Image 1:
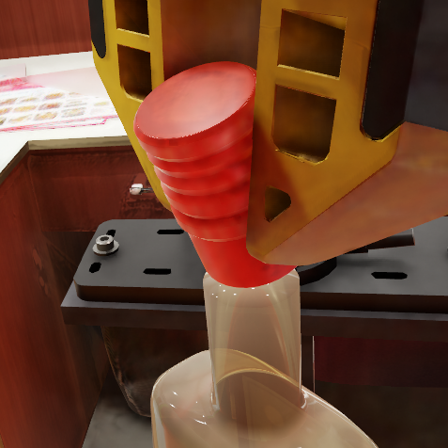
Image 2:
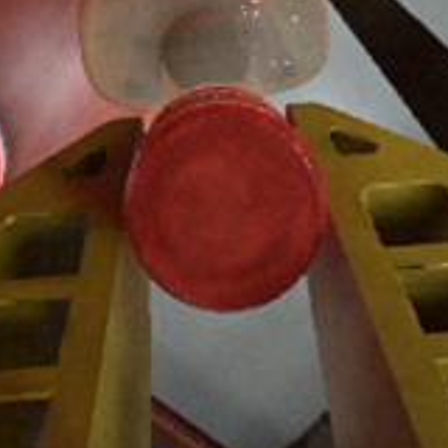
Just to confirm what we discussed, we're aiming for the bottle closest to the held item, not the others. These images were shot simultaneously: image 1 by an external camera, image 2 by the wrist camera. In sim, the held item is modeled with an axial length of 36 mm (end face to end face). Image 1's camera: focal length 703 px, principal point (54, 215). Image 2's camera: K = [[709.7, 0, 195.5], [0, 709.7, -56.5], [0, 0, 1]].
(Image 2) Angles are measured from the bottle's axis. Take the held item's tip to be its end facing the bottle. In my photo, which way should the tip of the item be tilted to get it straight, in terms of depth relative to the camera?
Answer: Toward the camera
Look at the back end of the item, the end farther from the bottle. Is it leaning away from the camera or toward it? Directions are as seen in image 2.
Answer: Toward it
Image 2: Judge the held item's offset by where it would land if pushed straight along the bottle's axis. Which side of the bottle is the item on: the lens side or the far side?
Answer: the far side
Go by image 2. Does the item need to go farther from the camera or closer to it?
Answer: Closer to the camera, by 1.9 mm.
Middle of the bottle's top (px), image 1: (250, 279)
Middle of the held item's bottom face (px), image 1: (255, 249)
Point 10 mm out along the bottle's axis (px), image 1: (247, 236)
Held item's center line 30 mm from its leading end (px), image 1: (206, 128)
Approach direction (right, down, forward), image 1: [0.18, 0.87, 0.46]
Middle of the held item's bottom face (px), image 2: (217, 148)
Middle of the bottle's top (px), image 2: (213, 119)
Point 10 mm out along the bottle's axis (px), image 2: (216, 149)
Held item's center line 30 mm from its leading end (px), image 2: (223, 194)
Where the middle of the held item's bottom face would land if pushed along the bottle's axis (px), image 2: (215, 130)
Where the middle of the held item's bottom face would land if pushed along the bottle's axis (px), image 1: (257, 275)
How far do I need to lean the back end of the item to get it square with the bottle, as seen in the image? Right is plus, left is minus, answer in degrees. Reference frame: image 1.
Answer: 13.5°
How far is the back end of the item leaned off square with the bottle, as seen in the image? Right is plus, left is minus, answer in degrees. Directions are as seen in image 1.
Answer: -13.5°
